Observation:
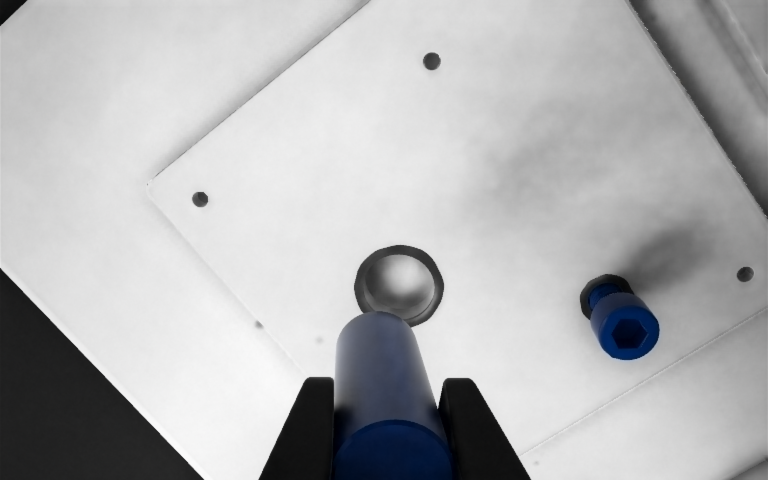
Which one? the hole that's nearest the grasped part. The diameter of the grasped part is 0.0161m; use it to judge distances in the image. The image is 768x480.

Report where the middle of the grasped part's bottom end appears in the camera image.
[376, 349]

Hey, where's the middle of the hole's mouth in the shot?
[398, 288]

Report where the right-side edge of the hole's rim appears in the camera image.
[434, 291]

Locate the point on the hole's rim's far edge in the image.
[395, 321]

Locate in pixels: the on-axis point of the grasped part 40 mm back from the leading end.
[389, 445]

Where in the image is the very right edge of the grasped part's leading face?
[417, 352]

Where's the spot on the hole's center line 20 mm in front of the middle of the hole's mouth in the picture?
[396, 323]

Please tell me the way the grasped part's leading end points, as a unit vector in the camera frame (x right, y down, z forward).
[-0.05, -0.18, 0.98]

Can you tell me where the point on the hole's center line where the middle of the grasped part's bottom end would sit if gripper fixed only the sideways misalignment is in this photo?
[394, 347]

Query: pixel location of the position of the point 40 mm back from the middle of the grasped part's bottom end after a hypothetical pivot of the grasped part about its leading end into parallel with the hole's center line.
[361, 477]

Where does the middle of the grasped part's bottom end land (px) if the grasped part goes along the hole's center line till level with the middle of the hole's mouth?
[383, 290]

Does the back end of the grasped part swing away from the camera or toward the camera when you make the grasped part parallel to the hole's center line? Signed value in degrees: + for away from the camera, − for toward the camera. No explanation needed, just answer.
7.7

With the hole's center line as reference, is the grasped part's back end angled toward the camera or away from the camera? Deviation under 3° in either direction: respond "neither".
Toward

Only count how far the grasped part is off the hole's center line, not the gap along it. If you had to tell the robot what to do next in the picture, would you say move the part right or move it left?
I'd say move it right.

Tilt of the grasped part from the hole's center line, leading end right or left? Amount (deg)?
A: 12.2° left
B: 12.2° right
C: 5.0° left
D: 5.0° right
C

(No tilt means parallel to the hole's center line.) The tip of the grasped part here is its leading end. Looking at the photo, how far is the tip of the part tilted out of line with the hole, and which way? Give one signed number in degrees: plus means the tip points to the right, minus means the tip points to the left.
-5.0°

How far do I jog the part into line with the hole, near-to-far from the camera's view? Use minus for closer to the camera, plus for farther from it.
-0.8 mm

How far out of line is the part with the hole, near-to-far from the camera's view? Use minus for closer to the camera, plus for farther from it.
+0.8 mm
